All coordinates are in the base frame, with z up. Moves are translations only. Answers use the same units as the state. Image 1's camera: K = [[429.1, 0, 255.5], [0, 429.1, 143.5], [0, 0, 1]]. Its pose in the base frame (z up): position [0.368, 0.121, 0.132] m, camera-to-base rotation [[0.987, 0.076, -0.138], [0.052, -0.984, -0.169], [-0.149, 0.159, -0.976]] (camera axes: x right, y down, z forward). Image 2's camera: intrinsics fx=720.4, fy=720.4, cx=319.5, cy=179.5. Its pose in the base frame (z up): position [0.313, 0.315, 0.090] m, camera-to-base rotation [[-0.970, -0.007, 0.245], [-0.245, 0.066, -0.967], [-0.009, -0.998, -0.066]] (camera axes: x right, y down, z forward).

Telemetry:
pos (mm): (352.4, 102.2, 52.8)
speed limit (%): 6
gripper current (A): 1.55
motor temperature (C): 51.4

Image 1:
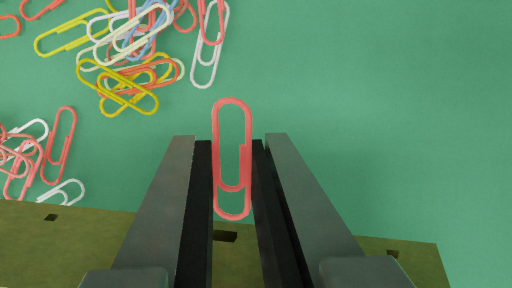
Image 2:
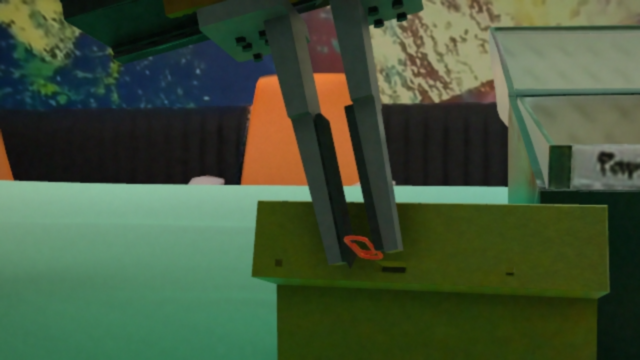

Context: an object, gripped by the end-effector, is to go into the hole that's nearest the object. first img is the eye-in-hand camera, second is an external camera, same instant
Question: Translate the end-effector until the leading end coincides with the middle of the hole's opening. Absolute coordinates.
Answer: (347.8, 97.1, 49.2)
